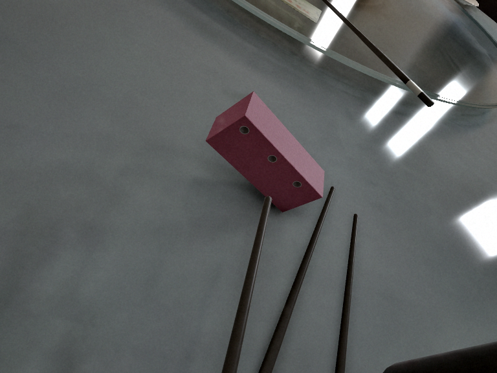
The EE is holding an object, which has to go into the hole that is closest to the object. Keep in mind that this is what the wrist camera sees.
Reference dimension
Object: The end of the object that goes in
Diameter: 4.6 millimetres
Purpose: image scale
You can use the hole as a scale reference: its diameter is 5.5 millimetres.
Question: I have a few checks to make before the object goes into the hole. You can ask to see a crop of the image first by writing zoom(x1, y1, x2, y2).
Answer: zoom(210, 140, 320, 250)
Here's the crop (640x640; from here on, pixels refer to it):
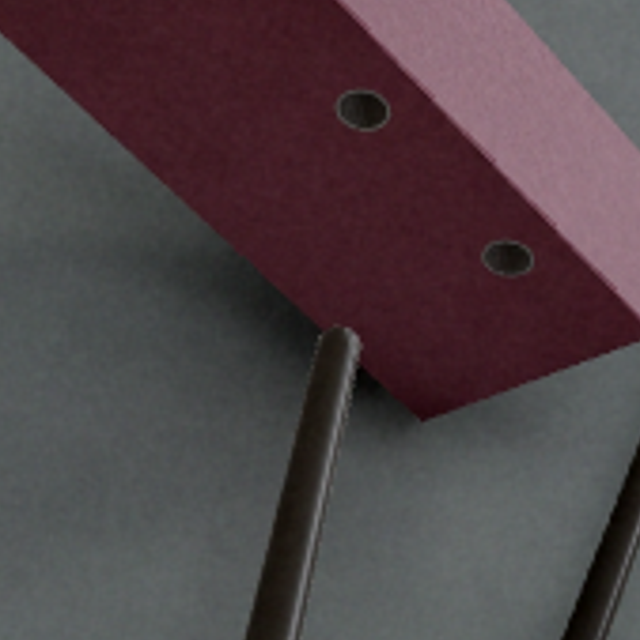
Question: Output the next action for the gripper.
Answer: Swing the object's back end 4° to the far side, pivoting on its leading end. Move the object 3 mm left. Then push it straight in.
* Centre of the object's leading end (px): (341, 336)
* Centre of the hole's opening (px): (362, 110)
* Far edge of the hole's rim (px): (359, 127)
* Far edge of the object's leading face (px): (337, 350)
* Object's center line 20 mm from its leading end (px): (308, 479)
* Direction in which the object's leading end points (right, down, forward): [0.20, -0.67, 0.71]
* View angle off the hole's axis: 43°
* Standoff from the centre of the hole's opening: 35 mm
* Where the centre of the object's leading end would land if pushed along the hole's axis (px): (388, 116)
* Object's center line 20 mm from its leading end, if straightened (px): (308, 488)
